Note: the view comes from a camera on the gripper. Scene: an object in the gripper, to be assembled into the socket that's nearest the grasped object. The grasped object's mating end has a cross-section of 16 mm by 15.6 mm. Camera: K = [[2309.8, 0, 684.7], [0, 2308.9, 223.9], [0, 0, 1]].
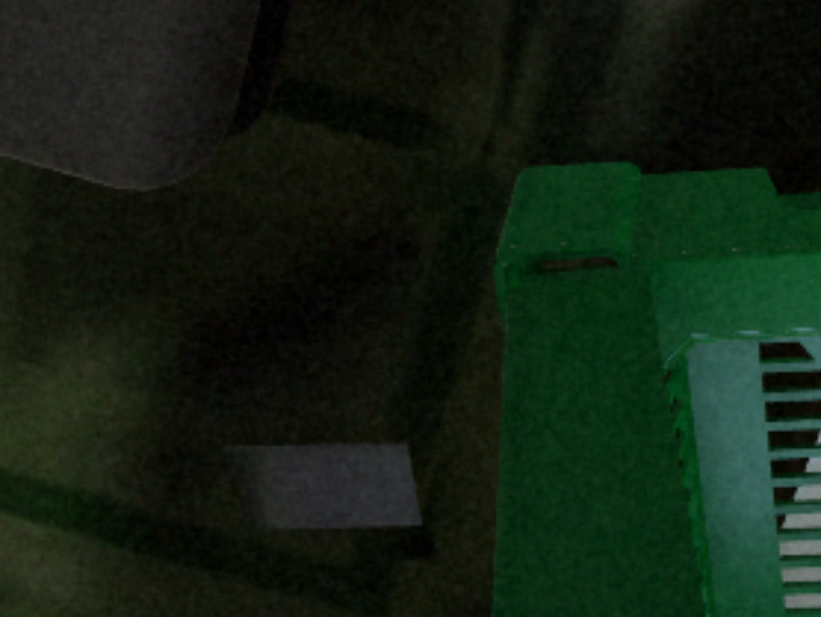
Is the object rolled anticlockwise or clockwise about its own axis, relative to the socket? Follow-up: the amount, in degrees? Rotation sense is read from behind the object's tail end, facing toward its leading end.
2.0° clockwise
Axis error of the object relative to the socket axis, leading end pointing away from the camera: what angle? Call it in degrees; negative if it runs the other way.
15.5
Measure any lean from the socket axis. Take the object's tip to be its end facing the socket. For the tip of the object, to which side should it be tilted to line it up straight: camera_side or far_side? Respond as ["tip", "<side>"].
["tip", "camera_side"]
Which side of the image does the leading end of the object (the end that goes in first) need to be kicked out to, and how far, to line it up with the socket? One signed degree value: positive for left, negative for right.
-4.0°
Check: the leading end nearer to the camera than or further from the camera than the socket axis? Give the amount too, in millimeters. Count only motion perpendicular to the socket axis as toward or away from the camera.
1.1 mm nearer
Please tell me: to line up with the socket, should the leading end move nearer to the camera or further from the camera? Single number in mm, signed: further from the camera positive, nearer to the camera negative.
1.1
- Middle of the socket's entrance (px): [566, 309]
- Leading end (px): [580, 324]
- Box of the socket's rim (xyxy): [501, 256, 630, 361]
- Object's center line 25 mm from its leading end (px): [584, 382]
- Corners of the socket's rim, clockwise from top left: [501, 263], [617, 256], [630, 355], [517, 361]
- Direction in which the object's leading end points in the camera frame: [-0.06, -0.25, 0.97]
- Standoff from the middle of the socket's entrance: 4.9 mm
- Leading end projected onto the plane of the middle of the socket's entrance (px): [584, 306]
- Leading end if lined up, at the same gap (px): [563, 328]
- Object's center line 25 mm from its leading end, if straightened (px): [561, 427]
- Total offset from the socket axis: 2.5 mm
